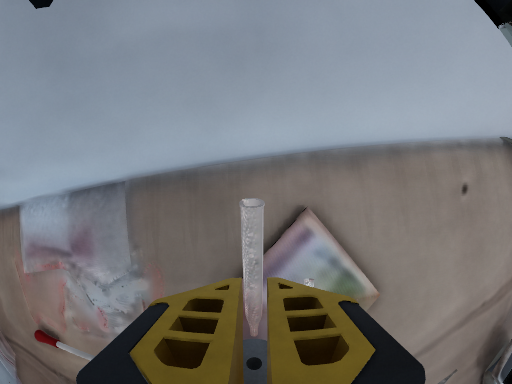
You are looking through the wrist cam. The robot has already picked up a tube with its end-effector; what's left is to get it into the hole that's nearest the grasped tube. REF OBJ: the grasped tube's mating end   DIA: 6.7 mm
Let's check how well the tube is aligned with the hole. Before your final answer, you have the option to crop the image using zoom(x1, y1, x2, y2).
zoom(190, 254, 320, 384)
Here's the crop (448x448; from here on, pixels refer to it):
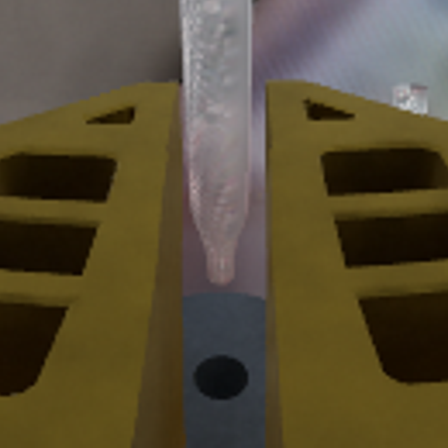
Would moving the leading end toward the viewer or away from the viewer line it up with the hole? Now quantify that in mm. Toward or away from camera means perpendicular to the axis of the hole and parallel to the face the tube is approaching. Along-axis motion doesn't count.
2 mm away
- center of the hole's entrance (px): (221, 377)
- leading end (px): (220, 273)
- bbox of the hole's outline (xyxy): [193, 355, 248, 399]
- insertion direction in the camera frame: [0.00, 0.93, 0.36]
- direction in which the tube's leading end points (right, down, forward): [0.00, 0.94, 0.35]
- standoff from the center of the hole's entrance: 34 mm
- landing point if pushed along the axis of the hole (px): (222, 388)
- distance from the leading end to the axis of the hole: 2 mm
